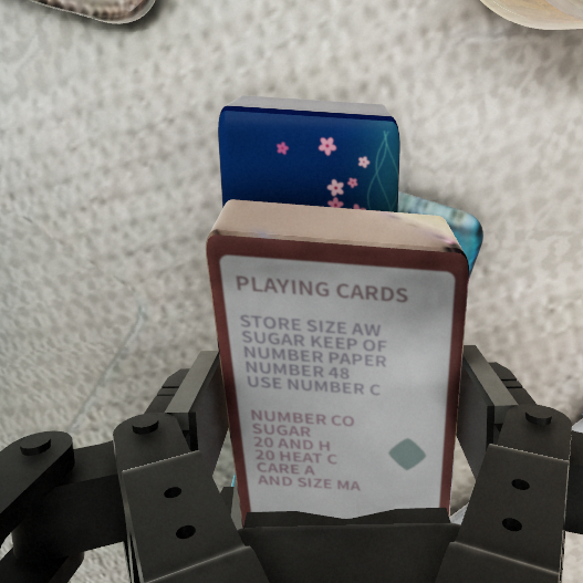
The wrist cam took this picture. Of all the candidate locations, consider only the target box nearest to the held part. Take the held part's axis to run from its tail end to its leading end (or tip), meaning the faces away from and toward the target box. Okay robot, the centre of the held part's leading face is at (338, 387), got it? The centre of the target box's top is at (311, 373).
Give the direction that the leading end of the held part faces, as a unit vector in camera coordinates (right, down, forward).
[-0.01, -0.37, 0.93]

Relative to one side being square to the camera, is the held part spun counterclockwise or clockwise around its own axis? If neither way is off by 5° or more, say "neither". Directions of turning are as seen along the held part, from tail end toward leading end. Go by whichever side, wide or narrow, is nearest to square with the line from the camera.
neither

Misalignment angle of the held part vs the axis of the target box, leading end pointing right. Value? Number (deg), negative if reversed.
-1

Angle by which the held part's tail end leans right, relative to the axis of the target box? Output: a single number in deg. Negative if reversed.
1

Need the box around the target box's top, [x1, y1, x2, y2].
[217, 113, 397, 561]

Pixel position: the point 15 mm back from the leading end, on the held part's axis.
(339, 421)

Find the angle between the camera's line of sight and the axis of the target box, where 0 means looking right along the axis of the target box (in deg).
34°

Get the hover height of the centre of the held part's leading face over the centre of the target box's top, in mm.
14.1 mm

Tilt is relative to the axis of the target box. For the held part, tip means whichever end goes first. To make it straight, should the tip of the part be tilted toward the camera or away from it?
The tip should be tilted 2° away from the camera.

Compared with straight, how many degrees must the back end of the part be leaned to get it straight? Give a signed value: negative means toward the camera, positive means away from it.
-2°

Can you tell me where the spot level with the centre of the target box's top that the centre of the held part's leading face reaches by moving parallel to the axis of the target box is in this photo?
(338, 361)

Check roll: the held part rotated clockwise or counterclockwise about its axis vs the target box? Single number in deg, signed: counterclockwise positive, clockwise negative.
1

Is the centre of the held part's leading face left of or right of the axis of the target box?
Right

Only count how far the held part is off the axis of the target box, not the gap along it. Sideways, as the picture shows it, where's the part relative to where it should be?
Too far right

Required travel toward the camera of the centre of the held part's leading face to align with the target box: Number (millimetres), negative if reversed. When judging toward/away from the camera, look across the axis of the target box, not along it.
-5.0

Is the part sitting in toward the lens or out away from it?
in
